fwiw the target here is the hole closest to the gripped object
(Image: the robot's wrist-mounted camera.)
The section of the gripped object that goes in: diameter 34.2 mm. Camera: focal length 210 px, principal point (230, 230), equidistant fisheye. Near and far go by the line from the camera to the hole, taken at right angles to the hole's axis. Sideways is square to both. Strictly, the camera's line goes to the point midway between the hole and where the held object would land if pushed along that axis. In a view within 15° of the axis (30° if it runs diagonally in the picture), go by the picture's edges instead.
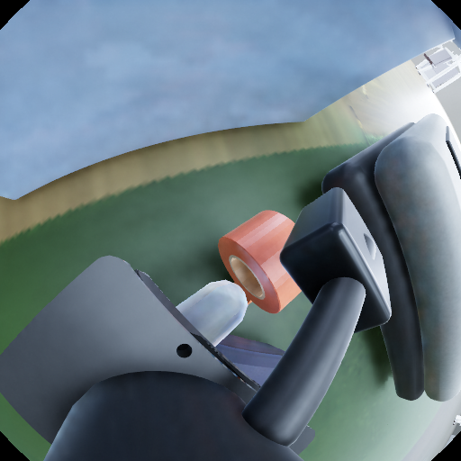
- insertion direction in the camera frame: [0.78, -0.51, 0.36]
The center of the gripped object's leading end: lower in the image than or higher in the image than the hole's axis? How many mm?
lower, 4.1 mm
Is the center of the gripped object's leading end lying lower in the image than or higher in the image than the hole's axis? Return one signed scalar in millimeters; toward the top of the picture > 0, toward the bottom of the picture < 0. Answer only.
-4.1
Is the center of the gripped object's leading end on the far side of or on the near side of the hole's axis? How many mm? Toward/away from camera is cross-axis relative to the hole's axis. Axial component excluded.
Hard to tell from this view: probably between 6.0 mm to the near side and 5.0 mm to the far side. A closer look or another angle would help.
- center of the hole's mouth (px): (246, 277)
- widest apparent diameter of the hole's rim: 48 px
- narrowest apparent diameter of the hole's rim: 14 px
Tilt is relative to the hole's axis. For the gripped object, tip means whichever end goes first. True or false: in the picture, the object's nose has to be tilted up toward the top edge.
False
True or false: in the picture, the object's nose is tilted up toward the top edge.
True
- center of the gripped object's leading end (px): (240, 289)
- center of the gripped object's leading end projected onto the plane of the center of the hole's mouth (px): (250, 281)
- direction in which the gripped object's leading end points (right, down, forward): [0.75, -0.55, 0.37]
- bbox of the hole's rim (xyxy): [231, 258, 262, 296]
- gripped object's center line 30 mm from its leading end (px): (207, 317)
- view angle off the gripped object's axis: 77°
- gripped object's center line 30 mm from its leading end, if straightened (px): (205, 315)
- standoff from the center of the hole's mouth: 9.5 mm
